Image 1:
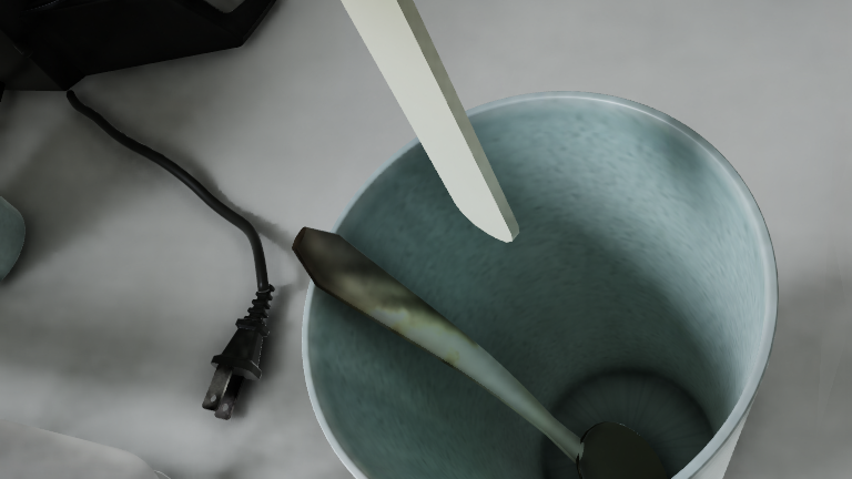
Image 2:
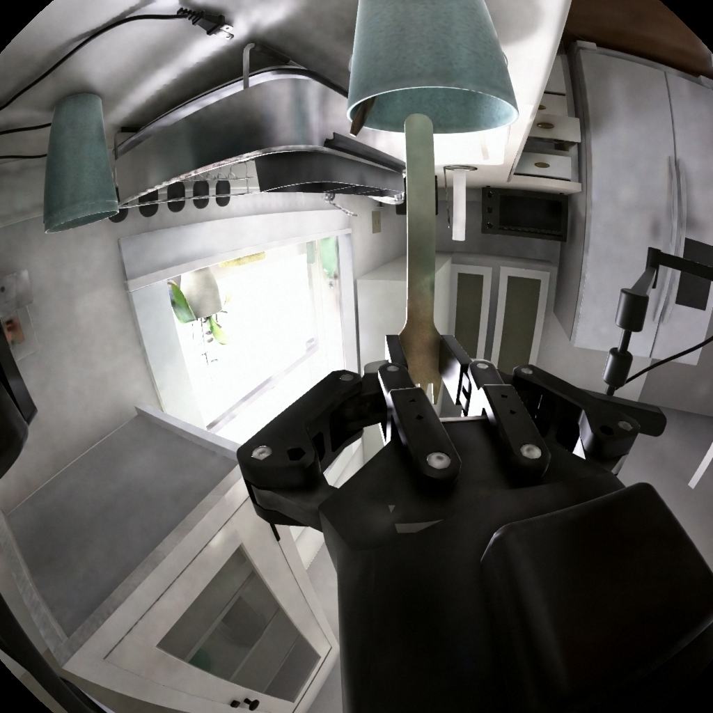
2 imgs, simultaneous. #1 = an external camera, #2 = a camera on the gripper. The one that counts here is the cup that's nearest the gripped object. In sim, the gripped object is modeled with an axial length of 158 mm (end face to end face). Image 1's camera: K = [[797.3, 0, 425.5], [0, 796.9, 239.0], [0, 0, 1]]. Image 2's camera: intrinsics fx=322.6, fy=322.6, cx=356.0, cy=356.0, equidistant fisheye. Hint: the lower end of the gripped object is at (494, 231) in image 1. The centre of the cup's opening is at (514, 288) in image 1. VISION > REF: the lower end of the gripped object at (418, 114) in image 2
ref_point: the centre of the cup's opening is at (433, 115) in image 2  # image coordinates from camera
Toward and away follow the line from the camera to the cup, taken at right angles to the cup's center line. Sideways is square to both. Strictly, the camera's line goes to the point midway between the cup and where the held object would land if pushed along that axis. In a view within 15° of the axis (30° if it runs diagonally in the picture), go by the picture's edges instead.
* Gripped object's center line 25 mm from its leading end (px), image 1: (454, 152)
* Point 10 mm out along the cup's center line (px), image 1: (499, 264)
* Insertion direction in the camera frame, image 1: [0.36, 0.46, 0.81]
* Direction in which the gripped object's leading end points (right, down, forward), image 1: [0.34, 0.52, 0.79]
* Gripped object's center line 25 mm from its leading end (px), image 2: (420, 159)
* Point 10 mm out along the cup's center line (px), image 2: (434, 132)
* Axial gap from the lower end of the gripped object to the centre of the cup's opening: 2 mm
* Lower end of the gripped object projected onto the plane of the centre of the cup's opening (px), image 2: (417, 110)
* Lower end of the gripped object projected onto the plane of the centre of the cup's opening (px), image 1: (497, 236)
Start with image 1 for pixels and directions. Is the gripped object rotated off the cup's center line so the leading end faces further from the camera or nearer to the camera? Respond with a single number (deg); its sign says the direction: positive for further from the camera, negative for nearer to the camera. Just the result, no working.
-2.8
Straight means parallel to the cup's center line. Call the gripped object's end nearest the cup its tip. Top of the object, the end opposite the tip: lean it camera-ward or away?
Camera-ward
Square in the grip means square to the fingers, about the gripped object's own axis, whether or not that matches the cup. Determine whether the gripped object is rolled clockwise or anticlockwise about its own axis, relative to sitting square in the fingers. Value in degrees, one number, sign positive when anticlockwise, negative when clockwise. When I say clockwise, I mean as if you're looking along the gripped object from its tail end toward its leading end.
-1.2
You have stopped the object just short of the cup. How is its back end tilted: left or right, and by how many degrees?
Right, 3.0°
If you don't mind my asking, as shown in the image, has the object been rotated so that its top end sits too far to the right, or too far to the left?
Its top end sits 3.0° too far to the right.
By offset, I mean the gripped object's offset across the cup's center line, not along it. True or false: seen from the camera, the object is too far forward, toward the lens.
False
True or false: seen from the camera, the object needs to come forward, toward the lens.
True
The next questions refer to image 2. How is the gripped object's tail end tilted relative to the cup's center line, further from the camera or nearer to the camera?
Nearer
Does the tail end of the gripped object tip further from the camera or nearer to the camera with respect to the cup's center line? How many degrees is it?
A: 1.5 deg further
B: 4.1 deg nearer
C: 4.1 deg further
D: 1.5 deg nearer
B
